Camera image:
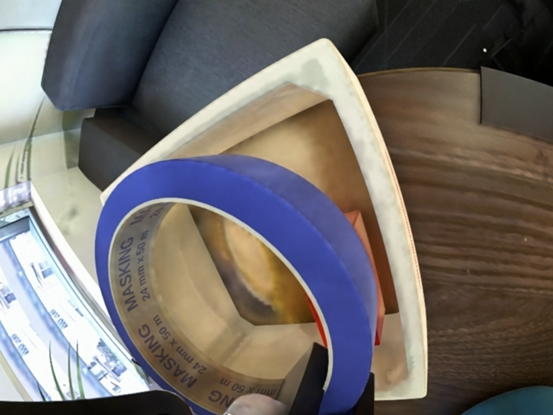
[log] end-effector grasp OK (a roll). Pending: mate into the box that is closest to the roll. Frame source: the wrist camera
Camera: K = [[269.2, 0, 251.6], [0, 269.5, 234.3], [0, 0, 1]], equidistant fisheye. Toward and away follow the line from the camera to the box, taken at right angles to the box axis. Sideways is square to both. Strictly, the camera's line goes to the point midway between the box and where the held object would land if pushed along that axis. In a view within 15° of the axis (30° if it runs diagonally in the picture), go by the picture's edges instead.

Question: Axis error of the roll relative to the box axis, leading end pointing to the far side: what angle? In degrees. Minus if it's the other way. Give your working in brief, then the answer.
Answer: If it were straight, the roll would be seen about 49° from end-on
It's seen about 44° from end-on
Its rear end leans 49 - 44 = 5° to the near side, so its leading end points to the far side
So: 5
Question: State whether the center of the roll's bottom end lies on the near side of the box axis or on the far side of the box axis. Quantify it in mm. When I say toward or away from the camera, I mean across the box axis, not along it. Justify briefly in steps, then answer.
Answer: Leading end at (233, 298), box at (234, 291)
Gap along the axis ≈ 9.1 mm
Pushed straight in, it lands at (246, 285)
Its miss has a component of 12.5 px to the near side
Scale that way ≈ 1.77 px/mm
Offset = 12.5 / 1.77 = 7.1 mm
So: Near side, 7.1 mm
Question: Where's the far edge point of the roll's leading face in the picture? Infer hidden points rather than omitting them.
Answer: (181, 348)
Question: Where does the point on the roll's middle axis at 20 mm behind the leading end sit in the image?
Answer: (200, 329)
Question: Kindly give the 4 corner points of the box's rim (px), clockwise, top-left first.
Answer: (106, 202), (316, 65), (411, 390), (202, 377)
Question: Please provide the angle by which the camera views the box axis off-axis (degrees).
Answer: 48°
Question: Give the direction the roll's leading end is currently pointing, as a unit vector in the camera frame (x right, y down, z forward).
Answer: [0.44, -0.30, 0.85]
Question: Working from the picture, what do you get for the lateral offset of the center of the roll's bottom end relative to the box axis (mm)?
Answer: 7.2 mm
